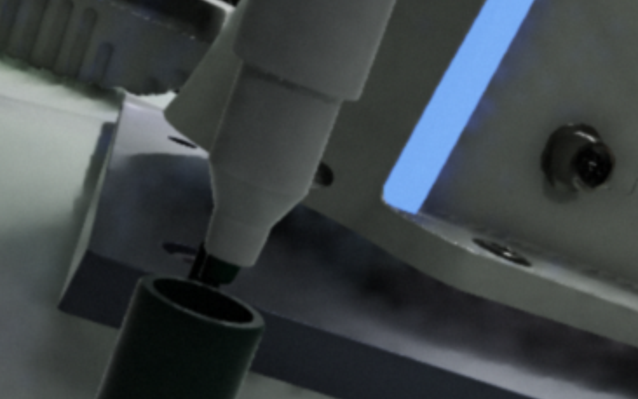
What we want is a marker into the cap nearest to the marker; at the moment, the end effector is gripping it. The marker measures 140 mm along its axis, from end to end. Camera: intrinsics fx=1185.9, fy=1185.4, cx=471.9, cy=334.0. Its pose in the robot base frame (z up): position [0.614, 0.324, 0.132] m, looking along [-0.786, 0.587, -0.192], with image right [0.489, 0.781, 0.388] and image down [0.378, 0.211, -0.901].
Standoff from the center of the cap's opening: 2.2 mm

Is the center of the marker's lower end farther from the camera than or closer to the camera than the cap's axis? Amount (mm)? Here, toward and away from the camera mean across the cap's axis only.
Farther, 4.0 mm

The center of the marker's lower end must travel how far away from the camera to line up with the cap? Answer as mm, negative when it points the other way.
-4.0

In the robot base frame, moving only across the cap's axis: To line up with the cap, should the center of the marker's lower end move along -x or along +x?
+x
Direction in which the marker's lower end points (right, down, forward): [-0.38, 0.88, 0.27]
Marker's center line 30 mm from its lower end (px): (294, 74)
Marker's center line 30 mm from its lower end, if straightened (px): (299, 74)

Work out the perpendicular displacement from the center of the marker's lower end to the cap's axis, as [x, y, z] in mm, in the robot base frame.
[3.2, -2.6, 0.0]
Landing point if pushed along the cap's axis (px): (213, 297)
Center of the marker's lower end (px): (219, 282)
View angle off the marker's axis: 72.1 degrees
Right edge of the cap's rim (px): (253, 319)

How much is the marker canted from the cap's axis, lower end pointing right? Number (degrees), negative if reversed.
0.9
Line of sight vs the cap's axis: 75.6 degrees
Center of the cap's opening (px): (203, 301)
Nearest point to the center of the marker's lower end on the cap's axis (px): (209, 286)
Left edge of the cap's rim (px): (152, 282)

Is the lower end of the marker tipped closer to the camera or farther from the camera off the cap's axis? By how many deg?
Farther, 4.6 degrees

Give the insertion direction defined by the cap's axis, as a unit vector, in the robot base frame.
[0.00, 0.00, -1.00]
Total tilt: 4.7 degrees
